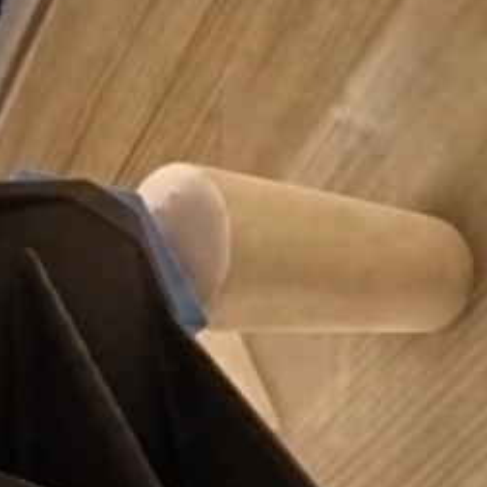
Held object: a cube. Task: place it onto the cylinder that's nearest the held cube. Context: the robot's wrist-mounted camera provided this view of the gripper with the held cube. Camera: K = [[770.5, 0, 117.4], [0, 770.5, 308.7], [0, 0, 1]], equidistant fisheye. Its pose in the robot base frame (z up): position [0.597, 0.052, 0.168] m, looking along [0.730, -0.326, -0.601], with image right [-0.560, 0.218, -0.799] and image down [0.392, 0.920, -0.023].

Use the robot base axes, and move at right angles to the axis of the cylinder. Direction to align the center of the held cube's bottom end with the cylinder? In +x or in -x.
-x

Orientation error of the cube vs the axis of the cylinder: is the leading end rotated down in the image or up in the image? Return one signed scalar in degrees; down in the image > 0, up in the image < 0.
1

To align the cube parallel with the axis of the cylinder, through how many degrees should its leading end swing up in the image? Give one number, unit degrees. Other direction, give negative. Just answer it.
1

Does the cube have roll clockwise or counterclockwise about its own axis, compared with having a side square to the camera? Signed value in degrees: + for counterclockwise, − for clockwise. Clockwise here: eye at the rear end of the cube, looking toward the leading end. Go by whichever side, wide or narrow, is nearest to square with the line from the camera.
34

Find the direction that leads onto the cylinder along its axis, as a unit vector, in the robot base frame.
[0.00, 0.00, -1.00]

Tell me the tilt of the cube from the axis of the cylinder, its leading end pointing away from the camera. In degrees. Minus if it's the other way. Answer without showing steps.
15

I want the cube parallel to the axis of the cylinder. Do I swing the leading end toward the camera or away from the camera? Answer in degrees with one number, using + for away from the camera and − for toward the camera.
-15

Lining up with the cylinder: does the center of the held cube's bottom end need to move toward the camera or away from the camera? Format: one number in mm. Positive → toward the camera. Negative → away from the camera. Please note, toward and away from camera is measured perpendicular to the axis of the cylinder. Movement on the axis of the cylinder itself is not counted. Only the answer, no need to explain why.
4

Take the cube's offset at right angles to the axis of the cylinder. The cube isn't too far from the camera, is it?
Yes, it is.

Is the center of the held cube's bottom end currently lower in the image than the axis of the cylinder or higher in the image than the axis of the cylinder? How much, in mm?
Lower, 11 mm

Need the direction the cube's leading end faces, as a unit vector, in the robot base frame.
[0.24, -0.11, -0.96]

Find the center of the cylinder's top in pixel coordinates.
(167, 246)

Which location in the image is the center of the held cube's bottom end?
(114, 302)

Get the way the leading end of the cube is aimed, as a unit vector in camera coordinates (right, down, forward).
[0.61, 0.01, 0.79]

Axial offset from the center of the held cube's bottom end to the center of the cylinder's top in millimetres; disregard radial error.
8 mm

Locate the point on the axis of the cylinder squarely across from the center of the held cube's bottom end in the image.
(133, 242)

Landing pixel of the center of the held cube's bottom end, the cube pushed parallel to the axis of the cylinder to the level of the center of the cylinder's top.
(147, 304)
